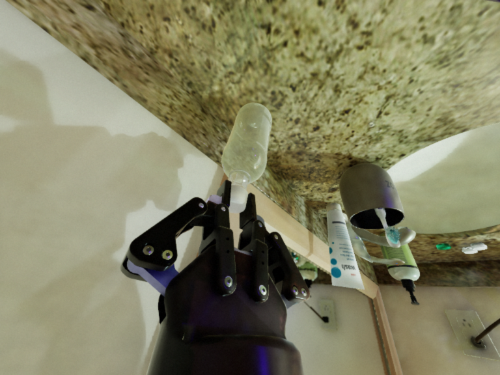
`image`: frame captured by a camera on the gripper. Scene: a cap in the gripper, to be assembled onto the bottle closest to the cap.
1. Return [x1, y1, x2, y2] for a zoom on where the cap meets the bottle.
[190, 140, 290, 240]
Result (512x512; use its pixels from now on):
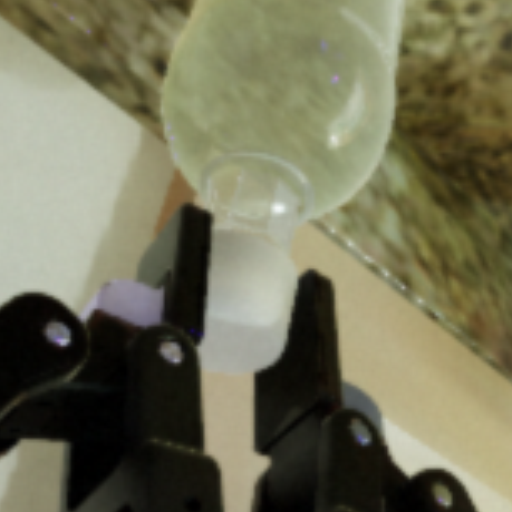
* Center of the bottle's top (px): (241, 252)
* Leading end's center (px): (234, 269)
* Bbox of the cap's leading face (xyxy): [172, 229, 298, 306]
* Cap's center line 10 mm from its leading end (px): (226, 307)
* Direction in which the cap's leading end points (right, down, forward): [0.13, -0.77, 0.62]
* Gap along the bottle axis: 8 mm
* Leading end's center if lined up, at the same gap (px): (235, 278)
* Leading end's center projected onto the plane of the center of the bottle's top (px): (241, 243)

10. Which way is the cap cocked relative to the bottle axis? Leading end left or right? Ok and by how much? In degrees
1° left

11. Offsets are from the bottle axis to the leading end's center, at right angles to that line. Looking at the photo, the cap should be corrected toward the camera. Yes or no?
No
